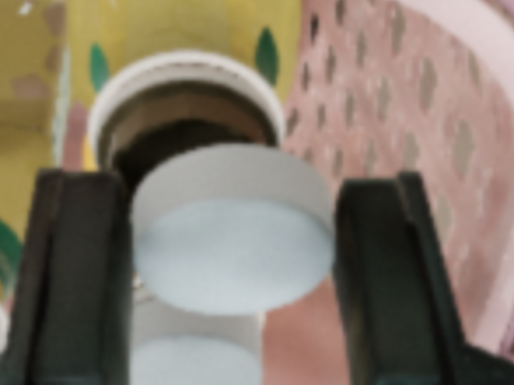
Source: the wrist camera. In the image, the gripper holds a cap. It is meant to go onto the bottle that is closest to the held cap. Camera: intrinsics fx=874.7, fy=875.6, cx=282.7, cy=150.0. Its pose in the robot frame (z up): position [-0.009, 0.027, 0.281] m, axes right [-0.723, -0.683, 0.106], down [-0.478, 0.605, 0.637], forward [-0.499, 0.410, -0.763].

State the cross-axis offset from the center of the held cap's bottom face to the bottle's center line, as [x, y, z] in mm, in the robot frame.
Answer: [5.9, 5.6, 0.0]
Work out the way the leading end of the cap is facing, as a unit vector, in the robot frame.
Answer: [0.09, -0.13, -0.99]
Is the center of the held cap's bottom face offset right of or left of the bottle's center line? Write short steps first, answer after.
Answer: Leading end at (232, 209), bottle at (189, 183)
Gap along the axis ≈ 8.5 mm
Pushed straight on, it lands at (230, 180)
Its miss has a component of 40.4 px right
Scale that way ≈ 4.96 px/mm
Offset = 40.4 / 4.96 = 8.1 mm
Answer: right
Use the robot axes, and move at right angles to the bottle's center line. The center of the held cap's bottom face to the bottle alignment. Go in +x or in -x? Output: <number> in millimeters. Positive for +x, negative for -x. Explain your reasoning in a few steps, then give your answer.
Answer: Move right ≈ -8.1 mm, along [-0.73, -0.68, 0.00]
Move away from the camera ≈ 0.0 mm, along [-0.68, 0.73, 0.00]
x: -8.1 × -0.73 + 0.0 × -0.68 = 5.9 mm
Answer: +5.9
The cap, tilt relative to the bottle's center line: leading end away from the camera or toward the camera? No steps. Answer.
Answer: toward
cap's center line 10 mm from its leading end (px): (235, 251)
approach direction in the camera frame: [-0.11, -0.64, 0.76]
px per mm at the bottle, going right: 5.0
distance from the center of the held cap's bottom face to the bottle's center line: 8.1 mm
